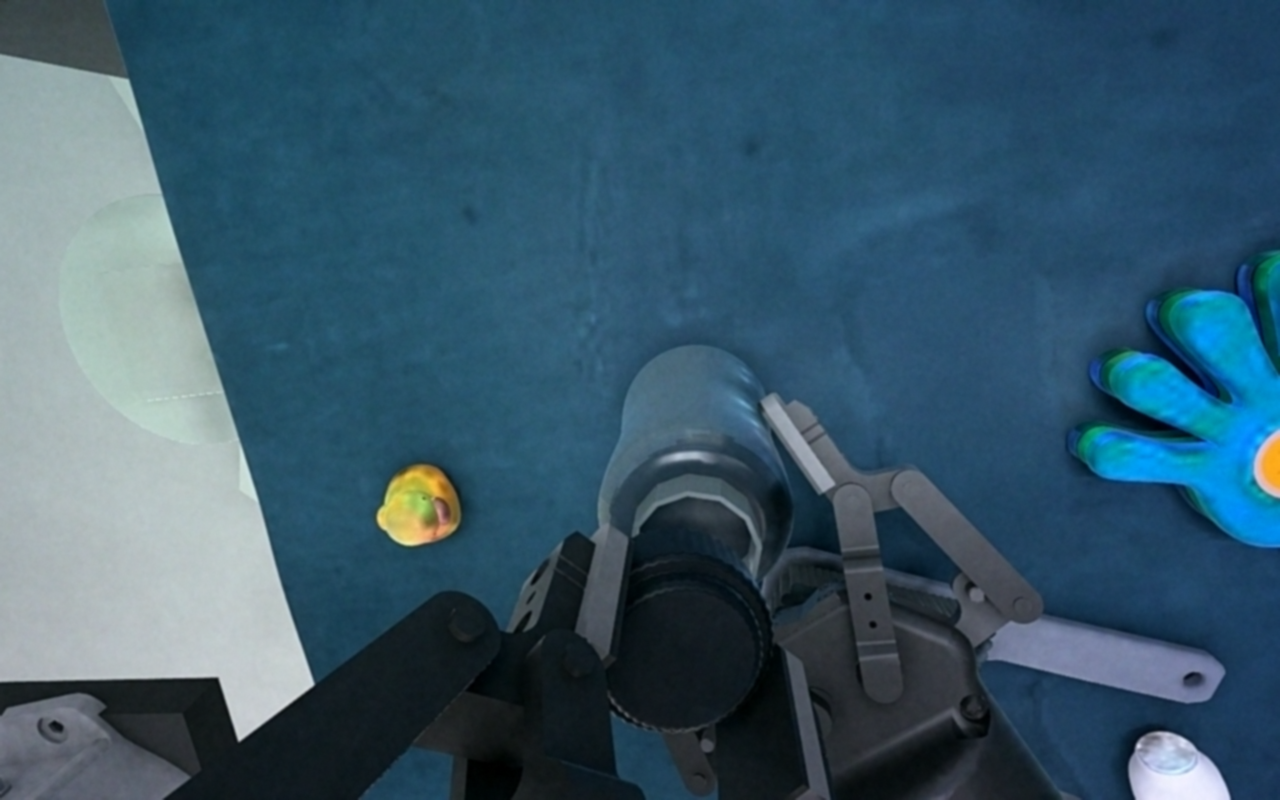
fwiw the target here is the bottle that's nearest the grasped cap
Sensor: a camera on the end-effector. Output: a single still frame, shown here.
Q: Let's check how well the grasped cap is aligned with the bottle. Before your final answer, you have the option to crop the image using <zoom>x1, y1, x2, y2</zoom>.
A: <zoom>500, 440, 810, 750</zoom>
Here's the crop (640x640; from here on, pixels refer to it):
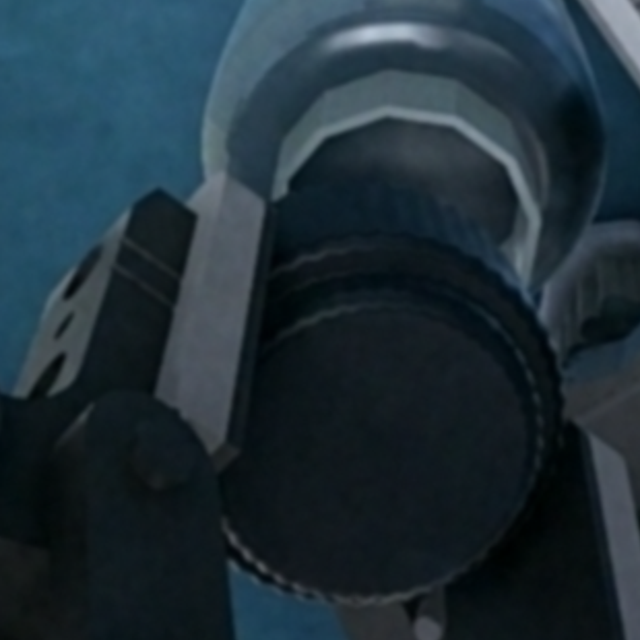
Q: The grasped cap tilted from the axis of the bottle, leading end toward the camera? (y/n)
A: no
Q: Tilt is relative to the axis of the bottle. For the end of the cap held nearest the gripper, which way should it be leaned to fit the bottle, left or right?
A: left
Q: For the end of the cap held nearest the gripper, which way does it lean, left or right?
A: right
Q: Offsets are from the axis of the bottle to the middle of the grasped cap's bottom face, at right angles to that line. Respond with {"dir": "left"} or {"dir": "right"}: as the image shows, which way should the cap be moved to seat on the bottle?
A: {"dir": "right"}
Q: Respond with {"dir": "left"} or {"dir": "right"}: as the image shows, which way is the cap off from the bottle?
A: {"dir": "left"}
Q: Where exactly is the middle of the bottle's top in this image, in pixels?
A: (400, 231)
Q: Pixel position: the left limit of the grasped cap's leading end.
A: (161, 354)
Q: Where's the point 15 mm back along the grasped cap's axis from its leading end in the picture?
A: (366, 425)
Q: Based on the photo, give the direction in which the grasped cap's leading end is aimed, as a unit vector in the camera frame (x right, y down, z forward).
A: [-0.08, -0.18, 0.98]
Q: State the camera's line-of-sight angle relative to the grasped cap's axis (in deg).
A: 28.5
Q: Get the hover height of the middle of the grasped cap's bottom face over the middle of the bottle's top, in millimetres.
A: 28.6
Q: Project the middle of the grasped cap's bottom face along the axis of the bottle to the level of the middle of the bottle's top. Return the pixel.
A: (359, 226)
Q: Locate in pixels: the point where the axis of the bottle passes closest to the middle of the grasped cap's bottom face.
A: (397, 359)
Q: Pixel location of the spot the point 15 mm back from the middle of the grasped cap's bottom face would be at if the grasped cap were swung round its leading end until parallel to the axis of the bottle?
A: (342, 439)
